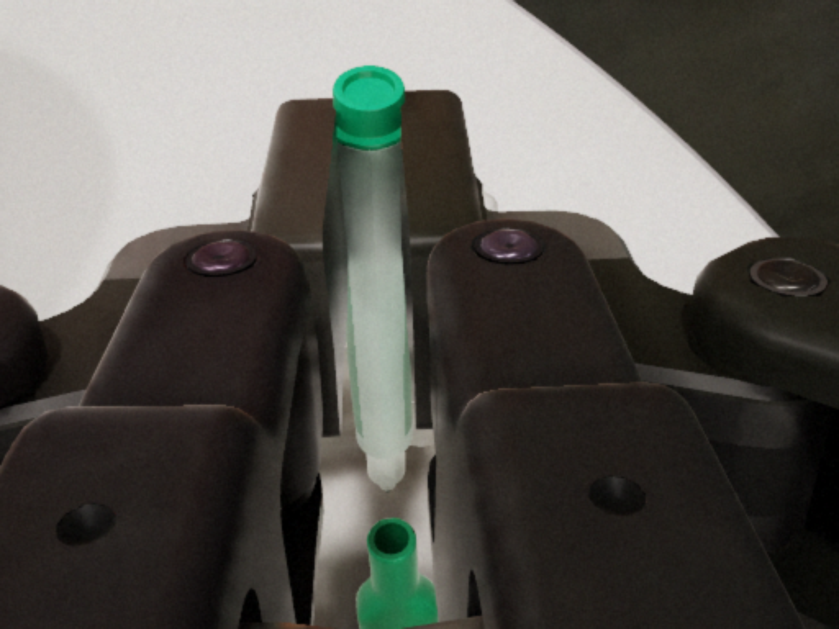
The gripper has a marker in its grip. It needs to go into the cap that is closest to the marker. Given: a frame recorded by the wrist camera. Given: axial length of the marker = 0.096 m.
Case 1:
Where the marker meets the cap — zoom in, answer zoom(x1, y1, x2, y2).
zoom(230, 340, 490, 600)
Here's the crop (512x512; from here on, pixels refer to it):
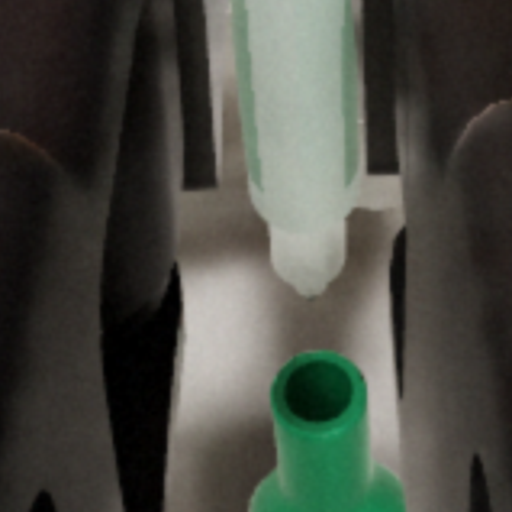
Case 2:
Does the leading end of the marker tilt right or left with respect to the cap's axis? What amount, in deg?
left, 1°
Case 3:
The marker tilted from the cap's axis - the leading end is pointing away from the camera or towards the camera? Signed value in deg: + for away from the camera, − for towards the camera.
6
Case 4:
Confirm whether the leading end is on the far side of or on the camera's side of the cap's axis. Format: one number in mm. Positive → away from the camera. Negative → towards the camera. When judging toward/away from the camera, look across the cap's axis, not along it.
1.7
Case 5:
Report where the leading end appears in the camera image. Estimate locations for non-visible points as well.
(310,296)
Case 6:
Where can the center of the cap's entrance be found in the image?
(318,391)
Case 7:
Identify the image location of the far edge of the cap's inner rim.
(315,360)
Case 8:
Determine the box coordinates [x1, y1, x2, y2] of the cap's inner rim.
[284, 360, 352, 422]
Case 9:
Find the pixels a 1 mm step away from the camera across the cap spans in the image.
8.7
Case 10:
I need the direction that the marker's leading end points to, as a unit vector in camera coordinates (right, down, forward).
[0.00, 0.61, 0.79]
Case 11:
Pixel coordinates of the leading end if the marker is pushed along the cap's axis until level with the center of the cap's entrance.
(318,376)
